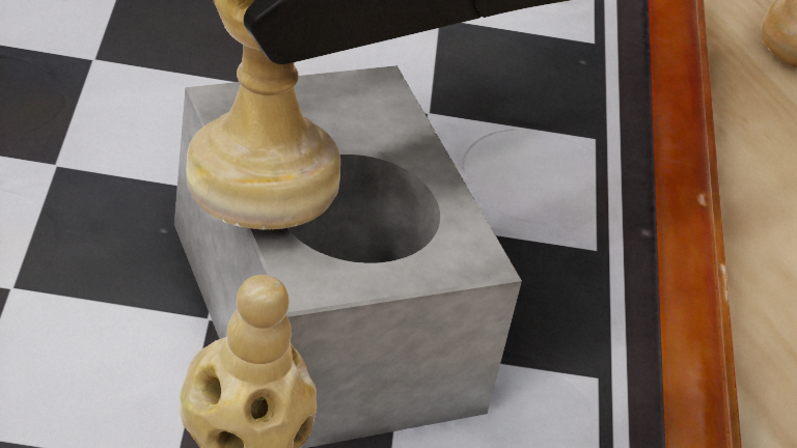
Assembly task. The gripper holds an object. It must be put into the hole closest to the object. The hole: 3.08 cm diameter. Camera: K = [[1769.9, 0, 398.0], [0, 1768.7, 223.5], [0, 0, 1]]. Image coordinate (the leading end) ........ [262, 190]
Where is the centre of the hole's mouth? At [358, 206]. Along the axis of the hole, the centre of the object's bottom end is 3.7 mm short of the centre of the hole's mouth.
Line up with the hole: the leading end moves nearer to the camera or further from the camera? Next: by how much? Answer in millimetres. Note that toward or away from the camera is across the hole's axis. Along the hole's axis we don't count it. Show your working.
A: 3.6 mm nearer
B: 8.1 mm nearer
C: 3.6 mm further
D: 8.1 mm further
Leading end at [262, 190], hole at [358, 206]
Gap along the axis ≈ 3.7 mm
Pushed straight in, it lands at [260, 205]
Its miss has a component of 12.7 px nearer to the camera
Scale that way ≈ 3.49 px/mm
Offset = 12.7 / 3.49 = 3.6 mm
Final answer: C

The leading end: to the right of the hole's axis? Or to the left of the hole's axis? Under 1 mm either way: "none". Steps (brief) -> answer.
Leading end at [262, 190], hole at [358, 206]
Gap along the axis ≈ 3.7 mm
Pushed straight in, it lands at [260, 205]
Its miss has a component of 97.3 px to the left
Scale that way ≈ 5.38 px/mm
Offset = 97.3 / 5.38 = 18.1 mm
Final answer: left

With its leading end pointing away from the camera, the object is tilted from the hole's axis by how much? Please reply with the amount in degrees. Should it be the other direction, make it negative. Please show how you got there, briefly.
If it were straight, the object would be seen about 50° from end-on
It's seen about 57° from end-on
Its upper end leans 57 - 50 = 7° further from the camera, so its leading end points nearer to the camera
Final answer: -7

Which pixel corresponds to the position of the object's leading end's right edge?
[336, 196]

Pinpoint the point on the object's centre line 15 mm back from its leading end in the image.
[266, 119]

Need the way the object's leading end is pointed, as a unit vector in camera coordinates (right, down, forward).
[-0.08, 0.83, 0.56]

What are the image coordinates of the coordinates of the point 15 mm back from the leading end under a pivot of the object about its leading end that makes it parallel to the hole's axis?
[270, 126]

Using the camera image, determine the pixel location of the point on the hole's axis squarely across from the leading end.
[361, 191]
